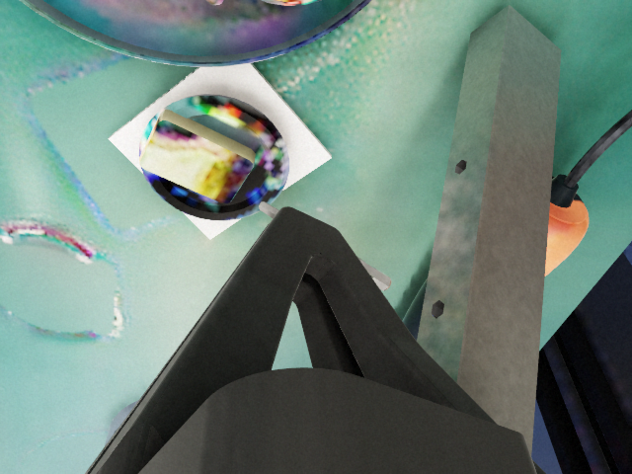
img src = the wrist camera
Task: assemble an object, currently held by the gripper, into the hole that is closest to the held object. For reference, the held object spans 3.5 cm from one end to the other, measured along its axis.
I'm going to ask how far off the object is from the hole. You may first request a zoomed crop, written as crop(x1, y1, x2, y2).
crop(330, 230, 480, 380)
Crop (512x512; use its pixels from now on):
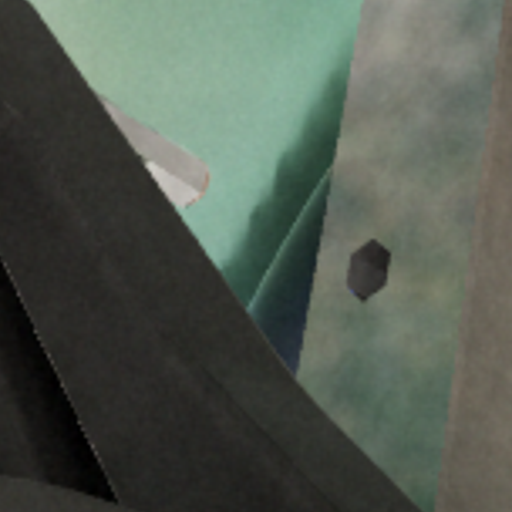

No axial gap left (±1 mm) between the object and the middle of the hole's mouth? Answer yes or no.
no

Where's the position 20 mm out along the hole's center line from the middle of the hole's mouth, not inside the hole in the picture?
(154,160)

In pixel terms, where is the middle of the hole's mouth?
(368,269)

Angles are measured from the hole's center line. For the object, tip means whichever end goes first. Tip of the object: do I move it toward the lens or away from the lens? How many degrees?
Away from the lens, 7°

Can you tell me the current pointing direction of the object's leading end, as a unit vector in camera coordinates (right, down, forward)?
[0.81, 0.51, 0.28]

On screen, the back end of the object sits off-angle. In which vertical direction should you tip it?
Down

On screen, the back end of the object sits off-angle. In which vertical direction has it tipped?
Up

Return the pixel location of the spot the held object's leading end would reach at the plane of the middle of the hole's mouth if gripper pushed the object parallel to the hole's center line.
(385,282)

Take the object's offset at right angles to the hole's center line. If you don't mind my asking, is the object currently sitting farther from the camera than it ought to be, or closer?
closer

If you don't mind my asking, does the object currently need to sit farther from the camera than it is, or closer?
farther

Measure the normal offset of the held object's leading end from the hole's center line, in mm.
2.4 mm
